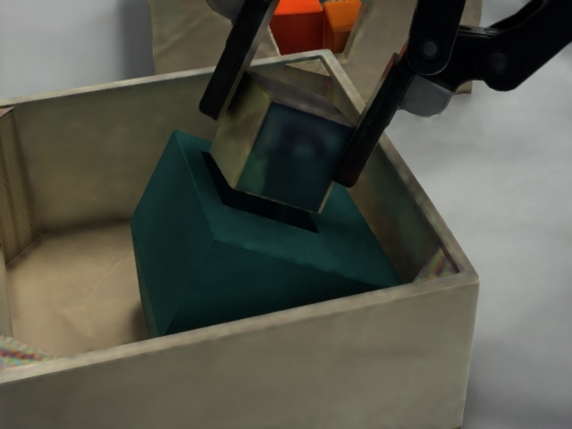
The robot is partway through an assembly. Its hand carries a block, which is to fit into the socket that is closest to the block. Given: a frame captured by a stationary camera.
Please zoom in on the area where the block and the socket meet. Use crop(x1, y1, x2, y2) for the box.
crop(150, 80, 370, 300)
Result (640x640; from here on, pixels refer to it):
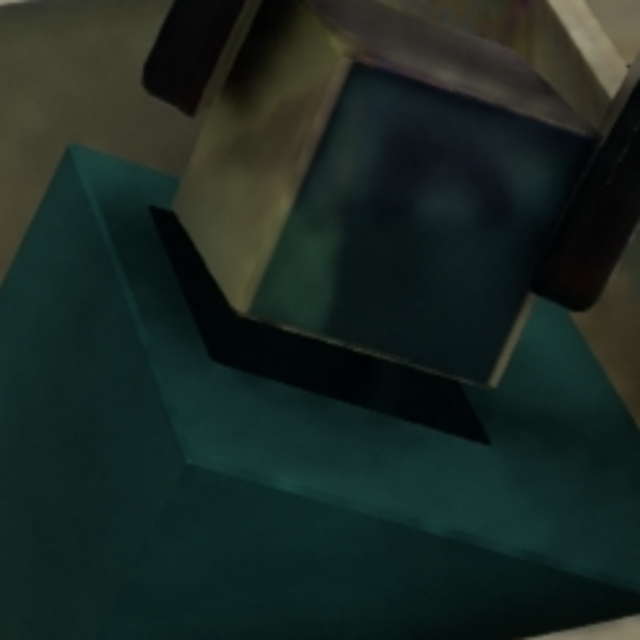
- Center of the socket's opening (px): (316, 323)
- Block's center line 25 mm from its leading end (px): (424, 73)
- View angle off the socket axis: 68°
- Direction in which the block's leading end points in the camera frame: [-0.39, 0.88, 0.29]
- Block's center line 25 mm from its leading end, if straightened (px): (440, 88)
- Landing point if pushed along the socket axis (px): (310, 332)

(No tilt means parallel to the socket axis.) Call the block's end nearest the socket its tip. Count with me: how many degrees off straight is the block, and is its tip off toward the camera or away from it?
6 degrees, toward the camera.

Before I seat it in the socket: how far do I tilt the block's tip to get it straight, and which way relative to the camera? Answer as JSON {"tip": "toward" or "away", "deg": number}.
{"tip": "away", "deg": 6}

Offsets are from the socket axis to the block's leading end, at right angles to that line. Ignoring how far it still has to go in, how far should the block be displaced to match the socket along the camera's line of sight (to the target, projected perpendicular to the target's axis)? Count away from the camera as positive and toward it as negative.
+3.1 mm

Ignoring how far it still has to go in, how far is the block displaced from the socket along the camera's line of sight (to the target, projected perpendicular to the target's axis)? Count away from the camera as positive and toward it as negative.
-3.1 mm

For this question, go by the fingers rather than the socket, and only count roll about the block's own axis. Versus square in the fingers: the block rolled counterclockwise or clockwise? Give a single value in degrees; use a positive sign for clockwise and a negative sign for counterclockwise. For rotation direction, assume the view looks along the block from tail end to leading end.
-25

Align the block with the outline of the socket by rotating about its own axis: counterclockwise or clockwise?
Counterclockwise

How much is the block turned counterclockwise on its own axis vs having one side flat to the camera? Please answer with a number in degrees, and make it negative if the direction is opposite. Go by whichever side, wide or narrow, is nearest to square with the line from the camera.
23
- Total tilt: 7°
